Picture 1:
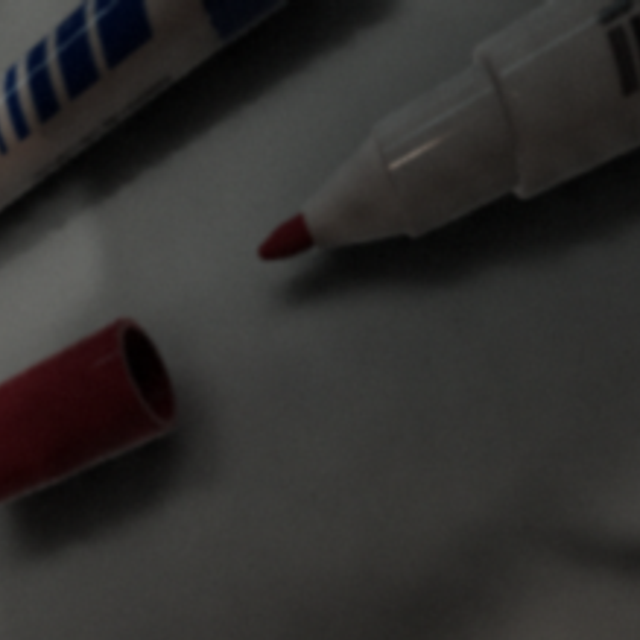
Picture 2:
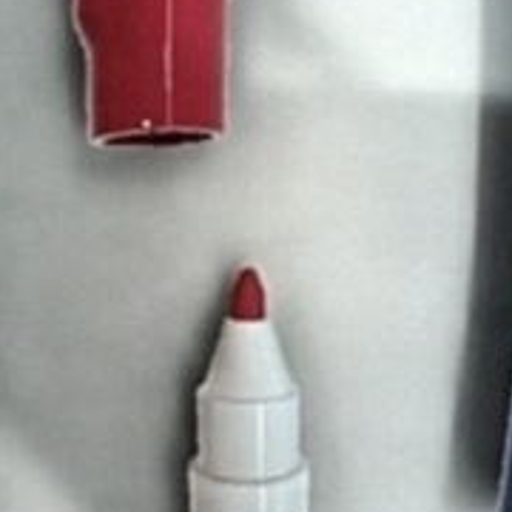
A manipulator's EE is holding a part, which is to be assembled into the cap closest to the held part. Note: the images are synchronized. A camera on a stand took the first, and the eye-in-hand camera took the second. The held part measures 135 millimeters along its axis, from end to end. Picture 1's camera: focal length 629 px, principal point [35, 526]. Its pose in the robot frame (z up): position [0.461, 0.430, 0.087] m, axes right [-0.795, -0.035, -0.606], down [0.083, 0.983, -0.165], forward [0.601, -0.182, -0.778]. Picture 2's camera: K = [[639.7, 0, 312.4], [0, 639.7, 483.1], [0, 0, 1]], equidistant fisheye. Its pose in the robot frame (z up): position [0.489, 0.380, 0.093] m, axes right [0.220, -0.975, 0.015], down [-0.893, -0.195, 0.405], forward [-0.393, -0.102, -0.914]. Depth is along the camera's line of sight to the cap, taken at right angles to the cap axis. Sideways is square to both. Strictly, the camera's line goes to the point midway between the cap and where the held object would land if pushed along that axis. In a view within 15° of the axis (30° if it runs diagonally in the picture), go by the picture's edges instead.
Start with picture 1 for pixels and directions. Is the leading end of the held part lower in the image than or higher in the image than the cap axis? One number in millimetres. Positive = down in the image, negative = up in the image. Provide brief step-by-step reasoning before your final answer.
Leading end at [258, 256], cap at [149, 373]
Gap along the axis ≈ 15.1 mm
Pushed straight in, it lands at [145, 317]
Its miss has a component of 52.0 px up in the image
Scale that way ≈ 8.06 px/mm
Offset = 52.0 / 8.06 = 6.5 mm
=> -6.5
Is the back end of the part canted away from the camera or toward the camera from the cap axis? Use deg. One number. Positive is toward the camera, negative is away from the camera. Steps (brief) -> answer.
Leading end at [258, 256]
20 mm back along its center line: [455, 149]
If it were straight, that would be at [454, 150]
The difference has a component of 1.5 px toward the camera
At about 1.61 px/mm, that's 1.5 / 1.61 = 0.9 mm
Its back end leans asin(0.9 / 20) = 3° that way, so its leading end points away from the camera
=> 3
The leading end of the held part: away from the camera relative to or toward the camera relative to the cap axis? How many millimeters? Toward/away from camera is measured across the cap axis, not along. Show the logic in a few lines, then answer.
Picture 1: leading end at [258, 256], cap at [149, 373]
Picture 2: leading end at [249, 267], cap at [157, 138]
Let g be the gap along the axis, d the offset away from picture 1's camera, and s the offset downward in picture 1
s ≈ -6.5 mm
In picture 1 it looks 16.6 mm out along the axis: 0.95 g + 0.32 d + 0.01 s = 16.6
In picture 2 it looks 10.0 mm across the axis (right is positive): 0.72 d - 0.7 s = 10.0
Solving: g = 15.0 mm, d = 7.6 mm
=> 7.6 mm away
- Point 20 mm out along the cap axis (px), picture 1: [318, 292]
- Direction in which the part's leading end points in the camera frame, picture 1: [-0.76, 0.27, 0.58]
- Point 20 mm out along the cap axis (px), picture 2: [163, 315]
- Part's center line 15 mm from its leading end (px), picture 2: [248, 394]
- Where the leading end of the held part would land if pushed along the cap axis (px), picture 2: [247, 137]
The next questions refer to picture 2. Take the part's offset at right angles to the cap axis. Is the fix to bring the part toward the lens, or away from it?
Toward the lens, 1.3 mm.
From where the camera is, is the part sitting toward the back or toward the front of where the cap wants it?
back
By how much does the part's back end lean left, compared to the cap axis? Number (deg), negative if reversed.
2
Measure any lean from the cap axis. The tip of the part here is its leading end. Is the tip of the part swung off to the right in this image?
Yes.
